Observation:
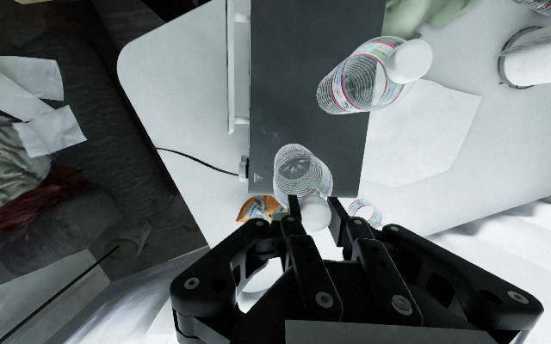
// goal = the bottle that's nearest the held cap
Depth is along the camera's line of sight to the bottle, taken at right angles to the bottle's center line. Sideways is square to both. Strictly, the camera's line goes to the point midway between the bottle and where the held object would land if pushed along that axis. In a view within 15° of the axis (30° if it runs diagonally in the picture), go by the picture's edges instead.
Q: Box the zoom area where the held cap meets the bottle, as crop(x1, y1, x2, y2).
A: crop(270, 150, 370, 250)
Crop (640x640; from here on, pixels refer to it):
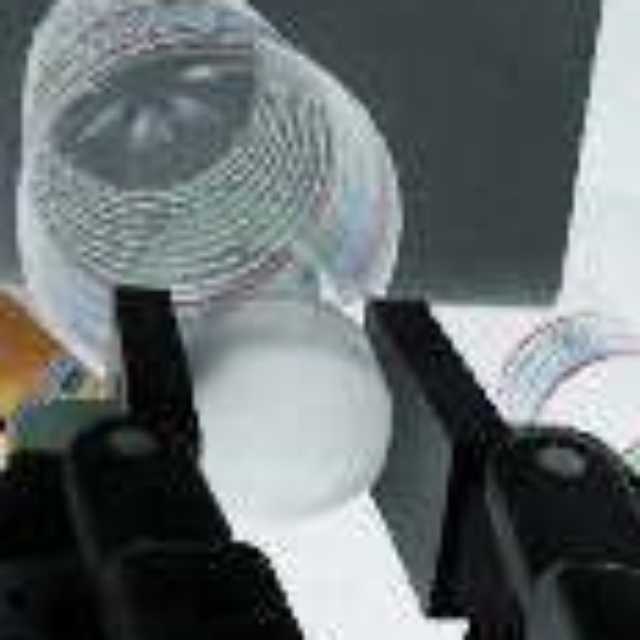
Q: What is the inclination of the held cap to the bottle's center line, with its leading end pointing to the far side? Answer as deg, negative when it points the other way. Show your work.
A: Leading end at (266, 385)
10 mm back along its center line: (280, 434)
If it were straight, that would be at (280, 421)
The difference has a component of 12.5 px to the far side
At about 7.85 px/mm, that's 12.5 / 7.85 = 1.6 mm
Its back end leans asin(1.6 / 10) = 9° that way, so its leading end points to the near side
So: -9
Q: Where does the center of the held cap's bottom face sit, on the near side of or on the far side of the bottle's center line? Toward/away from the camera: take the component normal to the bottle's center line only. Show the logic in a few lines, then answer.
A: Leading end at (266, 385), bottle at (239, 300)
Gap along the axis ≈ 20.4 mm
Pushed straight on, it lands at (243, 323)
Its miss has a component of 23.3 px to the far side
Scale that way ≈ 6.74 px/mm
Offset = 23.3 / 6.74 = 3.5 mm
So: Far side
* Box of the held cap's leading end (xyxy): [156, 289, 377, 474]
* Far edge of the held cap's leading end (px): (300, 468)
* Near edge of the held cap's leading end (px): (231, 297)
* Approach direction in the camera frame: [0.01, -0.24, 0.97]
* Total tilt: 10°
